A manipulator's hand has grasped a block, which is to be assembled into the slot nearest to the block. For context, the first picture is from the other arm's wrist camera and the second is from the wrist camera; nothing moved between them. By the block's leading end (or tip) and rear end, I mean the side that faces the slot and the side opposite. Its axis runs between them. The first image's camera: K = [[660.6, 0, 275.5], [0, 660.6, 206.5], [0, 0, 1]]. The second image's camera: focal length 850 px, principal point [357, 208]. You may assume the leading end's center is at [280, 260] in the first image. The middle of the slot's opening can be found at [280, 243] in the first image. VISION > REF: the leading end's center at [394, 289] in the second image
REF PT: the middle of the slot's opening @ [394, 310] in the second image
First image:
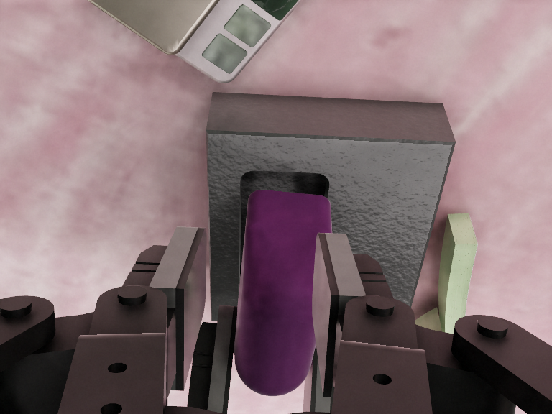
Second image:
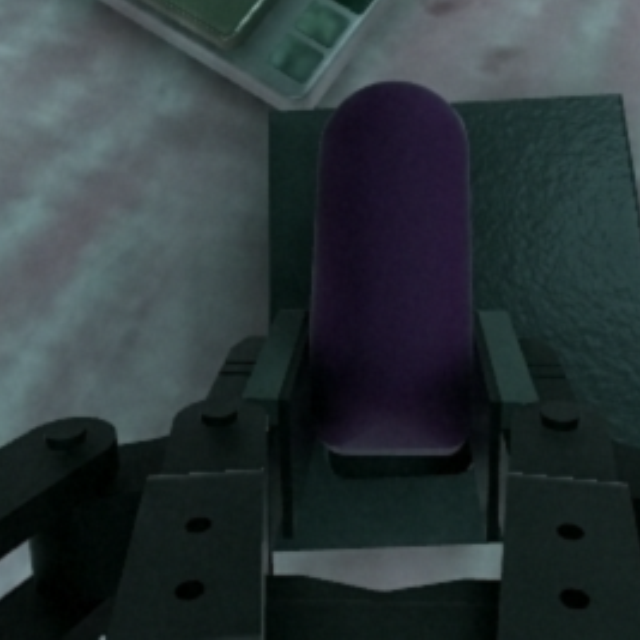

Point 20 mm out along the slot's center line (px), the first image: [279, 283]
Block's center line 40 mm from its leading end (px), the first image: [277, 350]
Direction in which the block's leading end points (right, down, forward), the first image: [0.03, -0.64, 0.77]
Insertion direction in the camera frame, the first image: [0.02, -0.65, 0.76]
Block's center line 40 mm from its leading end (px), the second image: [391, 223]
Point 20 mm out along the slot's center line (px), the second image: [394, 286]
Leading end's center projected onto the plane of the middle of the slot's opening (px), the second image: [394, 302]
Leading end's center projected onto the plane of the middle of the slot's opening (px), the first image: [280, 240]
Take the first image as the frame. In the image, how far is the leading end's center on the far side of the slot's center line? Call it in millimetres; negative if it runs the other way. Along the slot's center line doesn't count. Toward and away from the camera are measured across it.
-1.8
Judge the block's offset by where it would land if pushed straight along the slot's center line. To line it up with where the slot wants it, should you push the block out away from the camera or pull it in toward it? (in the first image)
Push out
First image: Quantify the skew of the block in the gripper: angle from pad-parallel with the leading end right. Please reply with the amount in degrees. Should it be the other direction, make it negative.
0.1
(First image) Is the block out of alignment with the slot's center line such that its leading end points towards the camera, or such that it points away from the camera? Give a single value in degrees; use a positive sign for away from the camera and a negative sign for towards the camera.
0.5
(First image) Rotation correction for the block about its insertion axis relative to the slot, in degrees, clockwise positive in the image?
-3.2
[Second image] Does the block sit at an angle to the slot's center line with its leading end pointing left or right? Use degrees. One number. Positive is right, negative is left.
0.6
